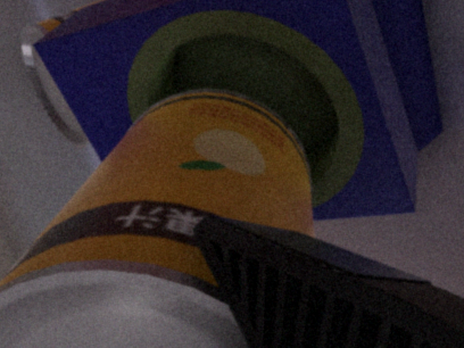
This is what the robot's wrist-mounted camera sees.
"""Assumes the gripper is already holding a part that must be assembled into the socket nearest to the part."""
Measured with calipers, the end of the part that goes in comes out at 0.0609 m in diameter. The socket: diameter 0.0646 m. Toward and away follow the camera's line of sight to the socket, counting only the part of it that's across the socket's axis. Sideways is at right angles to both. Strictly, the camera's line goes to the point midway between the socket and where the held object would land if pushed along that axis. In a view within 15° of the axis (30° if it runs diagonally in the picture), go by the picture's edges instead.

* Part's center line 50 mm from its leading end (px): [180, 281]
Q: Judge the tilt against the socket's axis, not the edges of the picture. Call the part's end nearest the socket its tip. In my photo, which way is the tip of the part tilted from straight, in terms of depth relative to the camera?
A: Away from the camera
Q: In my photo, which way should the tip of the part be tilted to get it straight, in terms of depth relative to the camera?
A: Toward the camera
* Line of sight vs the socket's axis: 40°
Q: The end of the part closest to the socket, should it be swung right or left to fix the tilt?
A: It should be swung right.
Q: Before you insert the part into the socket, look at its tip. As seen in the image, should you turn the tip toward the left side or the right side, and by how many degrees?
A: The right side, 4 degrees
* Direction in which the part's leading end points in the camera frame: [0.09, -0.23, 0.97]
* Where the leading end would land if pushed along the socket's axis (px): [231, 145]
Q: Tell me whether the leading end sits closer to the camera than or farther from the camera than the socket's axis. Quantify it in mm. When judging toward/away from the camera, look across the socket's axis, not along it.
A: Farther, 10.1 mm
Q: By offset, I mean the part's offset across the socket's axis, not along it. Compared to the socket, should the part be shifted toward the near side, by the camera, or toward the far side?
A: Toward the near side, 10.1 mm.
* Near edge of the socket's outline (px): [277, 47]
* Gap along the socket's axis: 19.8 mm
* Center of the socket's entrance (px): [238, 123]
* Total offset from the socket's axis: 10.2 mm
